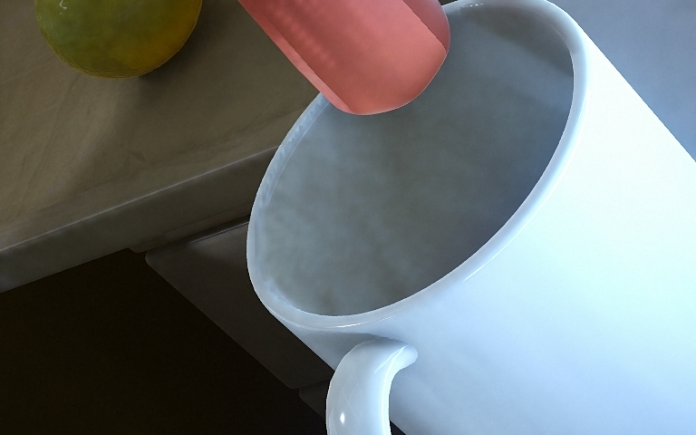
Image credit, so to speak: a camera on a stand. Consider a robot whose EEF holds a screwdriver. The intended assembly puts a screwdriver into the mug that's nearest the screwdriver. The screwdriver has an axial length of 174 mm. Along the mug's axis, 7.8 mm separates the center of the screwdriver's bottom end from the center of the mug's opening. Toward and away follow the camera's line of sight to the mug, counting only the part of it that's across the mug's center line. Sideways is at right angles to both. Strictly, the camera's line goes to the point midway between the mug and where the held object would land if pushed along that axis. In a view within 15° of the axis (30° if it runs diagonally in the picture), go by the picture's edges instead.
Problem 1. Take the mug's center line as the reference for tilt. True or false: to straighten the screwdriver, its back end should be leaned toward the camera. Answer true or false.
false
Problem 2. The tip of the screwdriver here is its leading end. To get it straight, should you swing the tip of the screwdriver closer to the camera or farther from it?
closer
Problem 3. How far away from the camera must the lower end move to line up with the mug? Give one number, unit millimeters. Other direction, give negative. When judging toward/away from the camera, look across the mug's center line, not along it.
-19.4
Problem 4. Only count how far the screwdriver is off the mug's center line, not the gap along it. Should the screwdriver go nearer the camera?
Yes
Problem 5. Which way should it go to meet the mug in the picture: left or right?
Left
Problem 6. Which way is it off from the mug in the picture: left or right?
Right
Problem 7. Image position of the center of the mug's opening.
(408, 153)
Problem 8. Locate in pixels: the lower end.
(393, 60)
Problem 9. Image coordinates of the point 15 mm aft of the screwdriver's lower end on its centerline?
(358, 22)
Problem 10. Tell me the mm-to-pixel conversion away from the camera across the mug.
2.6
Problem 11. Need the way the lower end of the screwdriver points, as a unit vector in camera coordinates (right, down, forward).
[0.53, 0.50, 0.69]
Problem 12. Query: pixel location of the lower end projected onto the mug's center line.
(387, 132)
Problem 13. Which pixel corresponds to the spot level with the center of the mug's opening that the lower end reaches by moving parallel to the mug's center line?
(413, 82)
